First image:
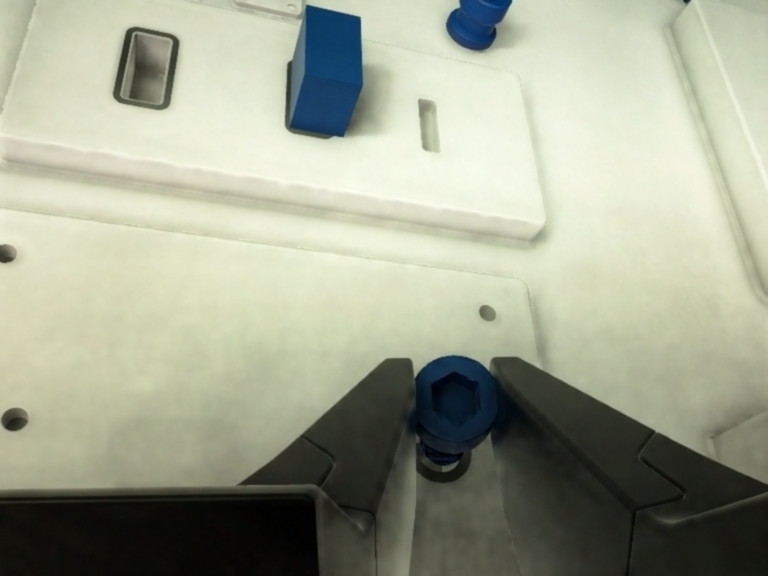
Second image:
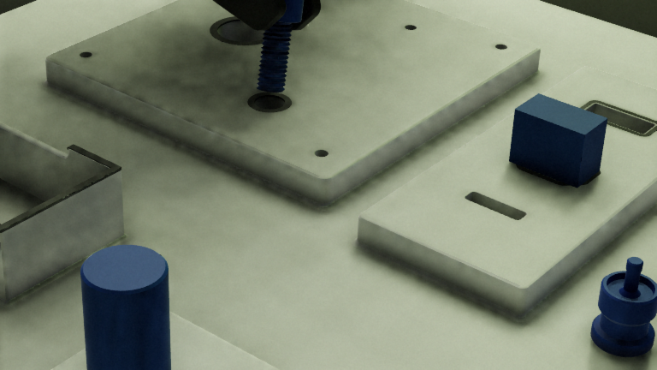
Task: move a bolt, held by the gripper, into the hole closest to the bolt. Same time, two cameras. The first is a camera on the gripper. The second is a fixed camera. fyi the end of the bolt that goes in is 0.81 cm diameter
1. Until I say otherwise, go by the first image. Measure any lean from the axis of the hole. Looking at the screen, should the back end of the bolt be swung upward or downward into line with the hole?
upward
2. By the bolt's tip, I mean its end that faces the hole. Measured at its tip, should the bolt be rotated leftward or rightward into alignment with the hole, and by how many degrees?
Leftward, 17.5°
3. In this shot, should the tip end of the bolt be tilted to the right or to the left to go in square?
It should be tilted to the left.
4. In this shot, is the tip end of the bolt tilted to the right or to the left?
It's tilted to the right.
